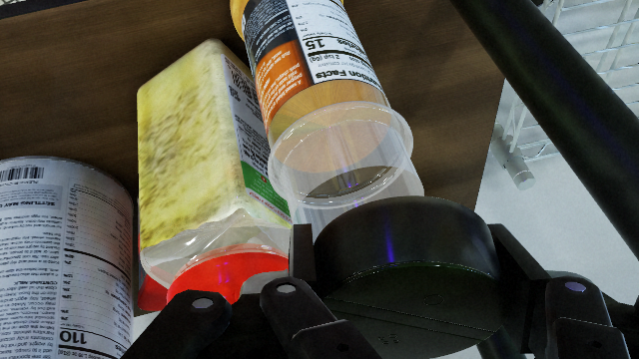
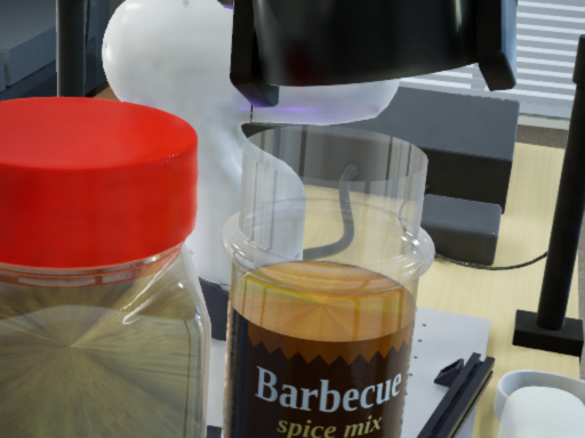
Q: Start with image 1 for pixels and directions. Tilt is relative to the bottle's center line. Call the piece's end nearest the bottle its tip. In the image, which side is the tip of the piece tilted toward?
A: Right
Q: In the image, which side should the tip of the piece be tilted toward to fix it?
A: Left
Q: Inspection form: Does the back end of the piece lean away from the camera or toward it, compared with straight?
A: The back end leans 7° toward the camera.
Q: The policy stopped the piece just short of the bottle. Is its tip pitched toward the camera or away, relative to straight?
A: Its tip is pitched away from the camera.
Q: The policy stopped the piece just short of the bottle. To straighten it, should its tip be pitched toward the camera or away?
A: Its tip should be pitched toward the camera.
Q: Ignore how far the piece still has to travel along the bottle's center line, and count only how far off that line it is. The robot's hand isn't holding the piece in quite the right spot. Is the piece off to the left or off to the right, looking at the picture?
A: It's off to the right.
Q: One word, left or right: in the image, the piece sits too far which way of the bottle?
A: right
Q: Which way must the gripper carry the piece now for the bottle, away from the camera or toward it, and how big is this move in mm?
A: Away from the camera, 2.2 mm.
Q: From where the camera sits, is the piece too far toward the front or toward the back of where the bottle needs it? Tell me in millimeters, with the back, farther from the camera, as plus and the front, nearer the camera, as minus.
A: -2.2 mm
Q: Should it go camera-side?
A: No.
